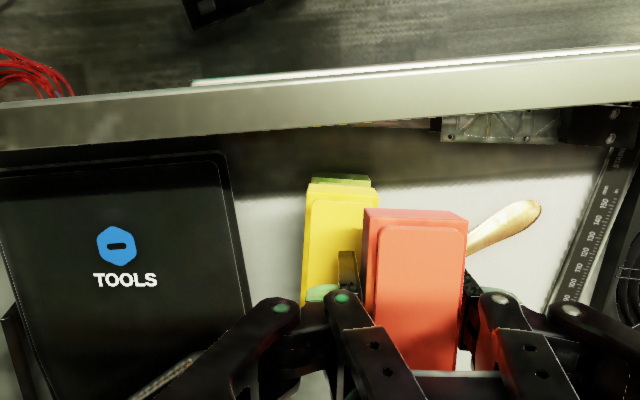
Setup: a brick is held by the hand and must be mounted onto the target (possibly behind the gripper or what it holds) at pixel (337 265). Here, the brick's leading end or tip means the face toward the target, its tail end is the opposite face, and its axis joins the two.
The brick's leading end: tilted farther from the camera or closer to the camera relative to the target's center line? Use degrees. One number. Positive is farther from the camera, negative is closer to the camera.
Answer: 5
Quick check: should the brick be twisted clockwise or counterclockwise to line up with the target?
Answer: clockwise
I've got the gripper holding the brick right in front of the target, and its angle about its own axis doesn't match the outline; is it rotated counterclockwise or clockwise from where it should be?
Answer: It's rotated 2° counterclockwise from where it should be.
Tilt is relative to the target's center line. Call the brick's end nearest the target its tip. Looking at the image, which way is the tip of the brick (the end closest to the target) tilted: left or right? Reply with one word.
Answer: left
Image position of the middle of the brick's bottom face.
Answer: (401, 291)
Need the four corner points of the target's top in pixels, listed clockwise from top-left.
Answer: (310, 199), (374, 203), (362, 327), (302, 323)
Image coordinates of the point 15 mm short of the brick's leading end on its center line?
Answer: (409, 307)
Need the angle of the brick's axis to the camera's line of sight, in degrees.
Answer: 23
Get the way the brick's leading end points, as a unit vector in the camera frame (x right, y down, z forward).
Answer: [0.01, -0.14, 0.99]
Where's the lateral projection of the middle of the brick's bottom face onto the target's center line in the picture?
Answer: (338, 291)
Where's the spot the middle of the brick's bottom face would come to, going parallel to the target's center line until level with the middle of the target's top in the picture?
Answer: (391, 265)
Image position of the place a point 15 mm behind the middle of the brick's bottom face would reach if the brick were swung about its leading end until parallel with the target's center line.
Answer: (408, 311)
